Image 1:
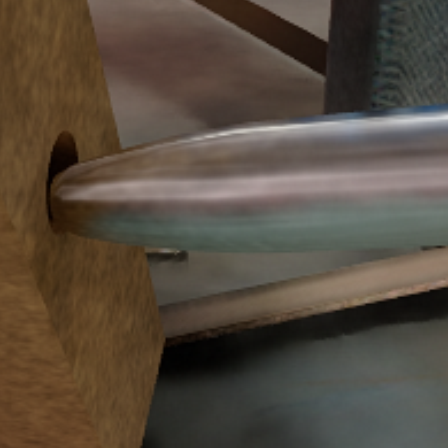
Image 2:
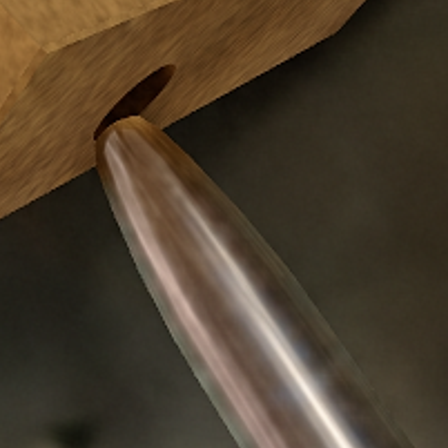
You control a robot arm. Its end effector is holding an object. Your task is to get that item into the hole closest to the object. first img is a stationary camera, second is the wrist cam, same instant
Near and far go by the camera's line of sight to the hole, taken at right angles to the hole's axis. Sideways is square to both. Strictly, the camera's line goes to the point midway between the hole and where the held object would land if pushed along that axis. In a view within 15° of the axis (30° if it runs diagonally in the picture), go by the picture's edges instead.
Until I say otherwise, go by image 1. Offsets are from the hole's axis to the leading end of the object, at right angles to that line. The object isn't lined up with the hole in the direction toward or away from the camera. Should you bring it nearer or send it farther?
Farther
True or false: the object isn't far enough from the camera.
True
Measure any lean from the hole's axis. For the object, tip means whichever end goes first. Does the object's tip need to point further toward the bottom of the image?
No
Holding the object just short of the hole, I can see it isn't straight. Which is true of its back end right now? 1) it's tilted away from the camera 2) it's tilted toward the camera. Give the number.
2
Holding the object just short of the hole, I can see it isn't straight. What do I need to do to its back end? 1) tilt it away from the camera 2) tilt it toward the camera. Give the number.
1
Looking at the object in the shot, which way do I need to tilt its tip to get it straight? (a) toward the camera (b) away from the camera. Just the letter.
a
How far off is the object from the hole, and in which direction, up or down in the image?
2.2 mm down
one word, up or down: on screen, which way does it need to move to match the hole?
up
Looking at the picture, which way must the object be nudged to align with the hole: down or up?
Up
